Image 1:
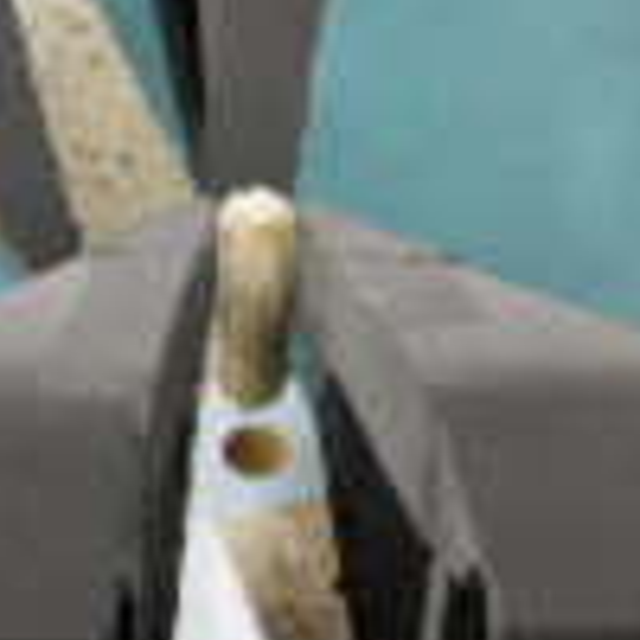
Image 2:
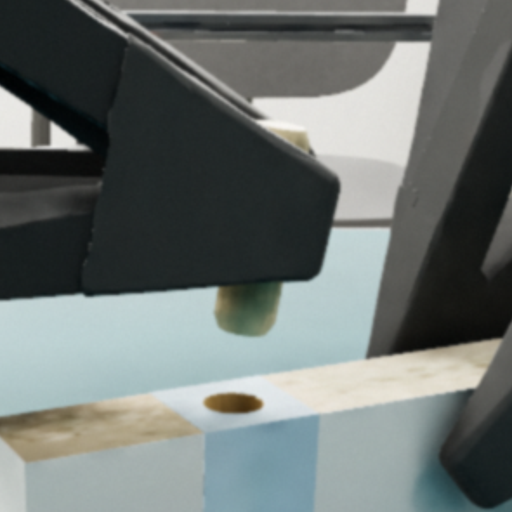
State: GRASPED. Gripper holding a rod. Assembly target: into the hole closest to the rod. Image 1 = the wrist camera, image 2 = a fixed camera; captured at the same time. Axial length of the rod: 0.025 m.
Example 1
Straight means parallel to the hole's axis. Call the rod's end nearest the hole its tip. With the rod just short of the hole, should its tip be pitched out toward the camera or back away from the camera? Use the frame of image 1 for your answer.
Back away from the camera

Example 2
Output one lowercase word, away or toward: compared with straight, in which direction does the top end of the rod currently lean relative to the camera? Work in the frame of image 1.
away

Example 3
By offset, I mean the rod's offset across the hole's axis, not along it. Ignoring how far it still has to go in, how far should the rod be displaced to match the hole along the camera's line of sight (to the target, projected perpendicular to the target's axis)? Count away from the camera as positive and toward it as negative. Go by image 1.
-0.7 mm

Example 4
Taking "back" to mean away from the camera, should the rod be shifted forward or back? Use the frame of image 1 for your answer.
forward
